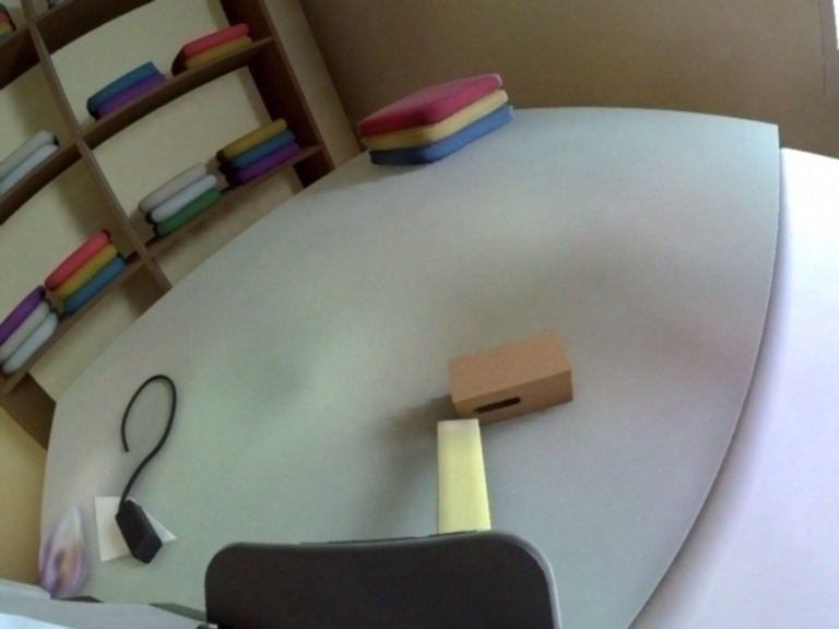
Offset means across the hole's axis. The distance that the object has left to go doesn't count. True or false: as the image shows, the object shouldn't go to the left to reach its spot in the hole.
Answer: True

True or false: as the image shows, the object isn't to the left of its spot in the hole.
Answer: False

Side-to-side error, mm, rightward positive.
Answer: -26.6 mm

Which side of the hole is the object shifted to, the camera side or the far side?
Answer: The far side, 4.2 mm.

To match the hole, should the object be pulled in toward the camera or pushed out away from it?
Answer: Pulled in

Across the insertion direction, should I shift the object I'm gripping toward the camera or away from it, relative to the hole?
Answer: I should shift it toward the camera.

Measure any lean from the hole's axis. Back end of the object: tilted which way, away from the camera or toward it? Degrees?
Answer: Toward the camera, 12°

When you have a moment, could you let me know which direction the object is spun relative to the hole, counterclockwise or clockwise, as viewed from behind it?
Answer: Clockwise

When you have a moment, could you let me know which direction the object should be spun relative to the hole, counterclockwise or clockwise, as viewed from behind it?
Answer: Counterclockwise

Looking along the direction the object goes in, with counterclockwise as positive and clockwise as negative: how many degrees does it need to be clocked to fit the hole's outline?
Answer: 13°
